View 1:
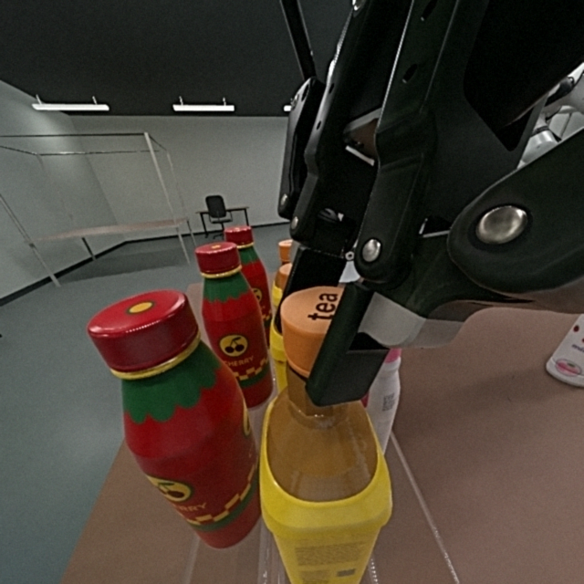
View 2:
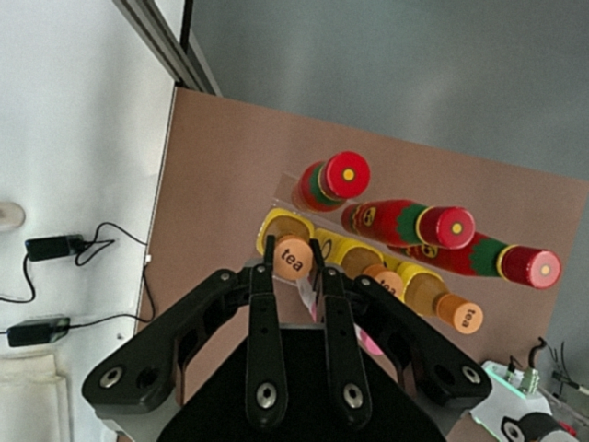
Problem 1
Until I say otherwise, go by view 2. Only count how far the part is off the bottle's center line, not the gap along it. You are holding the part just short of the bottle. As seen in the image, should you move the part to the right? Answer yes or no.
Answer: No
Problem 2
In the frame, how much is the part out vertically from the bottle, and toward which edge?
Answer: 4.1 mm, toward the bottom edge
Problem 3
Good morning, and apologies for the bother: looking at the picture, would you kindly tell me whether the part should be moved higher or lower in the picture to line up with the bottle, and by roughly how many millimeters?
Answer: Higher, by 4.1 mm
